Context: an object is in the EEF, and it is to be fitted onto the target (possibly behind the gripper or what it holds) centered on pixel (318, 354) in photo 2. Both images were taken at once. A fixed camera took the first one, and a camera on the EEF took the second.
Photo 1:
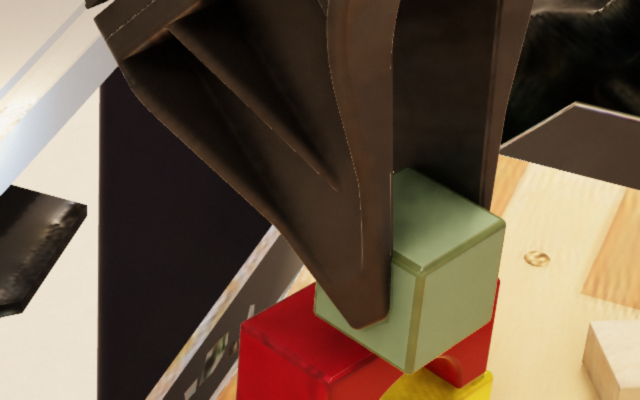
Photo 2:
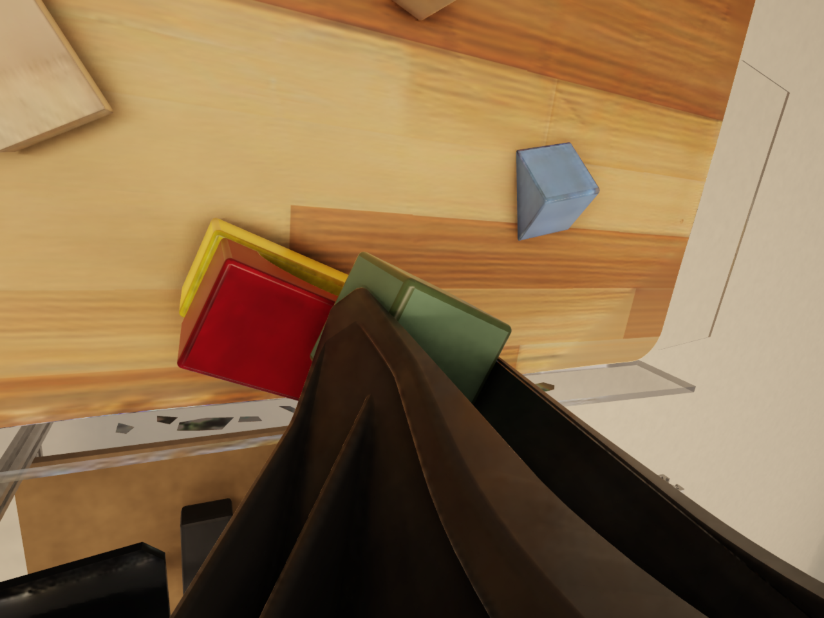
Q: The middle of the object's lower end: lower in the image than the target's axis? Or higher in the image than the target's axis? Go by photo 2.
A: higher
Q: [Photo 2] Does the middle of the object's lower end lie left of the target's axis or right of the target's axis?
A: right
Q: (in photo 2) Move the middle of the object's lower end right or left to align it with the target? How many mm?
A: left, 15.5 mm
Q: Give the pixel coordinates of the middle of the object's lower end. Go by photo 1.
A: (402, 319)
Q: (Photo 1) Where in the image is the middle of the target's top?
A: (374, 298)
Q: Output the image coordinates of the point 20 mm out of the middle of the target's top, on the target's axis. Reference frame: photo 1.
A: (382, 229)
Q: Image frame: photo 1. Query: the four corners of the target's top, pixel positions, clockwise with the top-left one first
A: (237, 321), (412, 224), (503, 277), (330, 383)
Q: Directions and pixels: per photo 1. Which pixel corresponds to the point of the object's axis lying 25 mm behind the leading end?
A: (413, 229)
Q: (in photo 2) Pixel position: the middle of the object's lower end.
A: (382, 323)
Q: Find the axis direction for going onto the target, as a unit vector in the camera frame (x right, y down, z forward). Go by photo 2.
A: [-0.41, -0.30, 0.86]
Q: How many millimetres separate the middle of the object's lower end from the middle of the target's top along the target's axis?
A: 7.6 mm
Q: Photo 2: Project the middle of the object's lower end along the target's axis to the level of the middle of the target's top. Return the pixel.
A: (372, 313)
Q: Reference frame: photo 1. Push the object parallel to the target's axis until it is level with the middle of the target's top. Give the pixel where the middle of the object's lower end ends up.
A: (398, 345)
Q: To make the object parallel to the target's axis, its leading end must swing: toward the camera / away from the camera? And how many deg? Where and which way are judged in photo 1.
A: toward, 1°
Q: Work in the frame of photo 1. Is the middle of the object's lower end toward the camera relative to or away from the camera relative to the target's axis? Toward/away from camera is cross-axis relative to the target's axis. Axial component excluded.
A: toward
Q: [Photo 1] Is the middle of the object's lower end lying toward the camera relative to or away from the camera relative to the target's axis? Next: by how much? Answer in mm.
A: toward, 16.6 mm
